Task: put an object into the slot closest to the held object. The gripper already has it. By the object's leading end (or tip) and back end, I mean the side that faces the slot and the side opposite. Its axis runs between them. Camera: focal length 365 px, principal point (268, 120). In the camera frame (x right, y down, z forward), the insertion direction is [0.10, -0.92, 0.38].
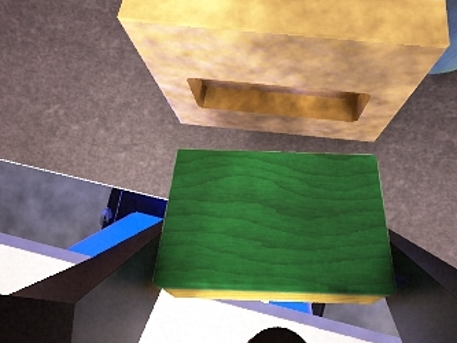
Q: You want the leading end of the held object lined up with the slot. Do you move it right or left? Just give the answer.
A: Left
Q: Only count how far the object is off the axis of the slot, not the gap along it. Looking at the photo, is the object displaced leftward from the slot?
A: No
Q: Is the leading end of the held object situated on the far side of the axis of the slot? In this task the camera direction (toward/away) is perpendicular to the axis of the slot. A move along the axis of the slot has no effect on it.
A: No
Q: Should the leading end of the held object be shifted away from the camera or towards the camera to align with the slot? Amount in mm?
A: Away, 4.4 mm
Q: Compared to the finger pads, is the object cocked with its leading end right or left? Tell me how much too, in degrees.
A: 0°
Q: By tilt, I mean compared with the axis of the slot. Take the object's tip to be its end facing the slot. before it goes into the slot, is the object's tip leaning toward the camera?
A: no
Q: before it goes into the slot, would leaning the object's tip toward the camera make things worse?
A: no
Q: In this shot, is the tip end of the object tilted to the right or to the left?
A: It's tilted to the left.
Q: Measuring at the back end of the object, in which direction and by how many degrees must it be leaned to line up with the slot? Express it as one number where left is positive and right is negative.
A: +4°
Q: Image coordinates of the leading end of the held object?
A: (275, 165)
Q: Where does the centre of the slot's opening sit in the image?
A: (277, 101)
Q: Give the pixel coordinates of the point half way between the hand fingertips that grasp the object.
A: (274, 235)
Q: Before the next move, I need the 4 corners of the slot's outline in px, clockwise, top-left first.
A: (185, 77), (372, 94), (356, 122), (198, 107)
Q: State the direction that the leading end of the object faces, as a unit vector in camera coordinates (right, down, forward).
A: [0.03, -0.84, 0.54]
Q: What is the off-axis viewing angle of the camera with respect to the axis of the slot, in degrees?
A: 64°
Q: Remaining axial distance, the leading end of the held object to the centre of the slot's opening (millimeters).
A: 29.6 mm
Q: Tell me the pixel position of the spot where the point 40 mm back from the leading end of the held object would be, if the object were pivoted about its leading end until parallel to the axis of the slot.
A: (264, 277)
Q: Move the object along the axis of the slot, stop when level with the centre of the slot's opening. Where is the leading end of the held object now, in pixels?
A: (282, 97)
